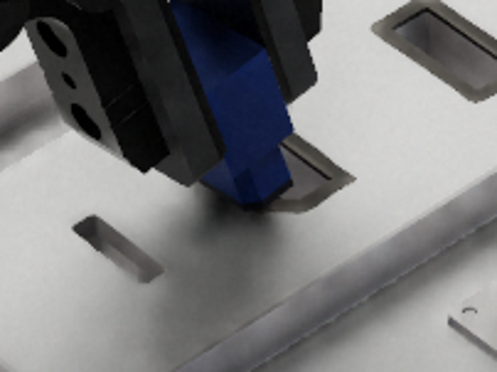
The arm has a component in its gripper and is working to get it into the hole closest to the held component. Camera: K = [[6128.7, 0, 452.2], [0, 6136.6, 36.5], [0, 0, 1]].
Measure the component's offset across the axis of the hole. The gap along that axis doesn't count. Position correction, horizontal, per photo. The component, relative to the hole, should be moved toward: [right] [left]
Right
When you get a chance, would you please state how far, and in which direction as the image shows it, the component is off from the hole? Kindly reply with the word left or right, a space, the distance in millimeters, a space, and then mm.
left 3.8 mm
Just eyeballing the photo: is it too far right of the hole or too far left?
It's too far left.
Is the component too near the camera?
Yes
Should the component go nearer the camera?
No
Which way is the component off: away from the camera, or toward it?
toward
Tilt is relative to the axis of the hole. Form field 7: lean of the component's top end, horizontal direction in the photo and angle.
Left, 13°
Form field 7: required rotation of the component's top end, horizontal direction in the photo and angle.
Right, 13°
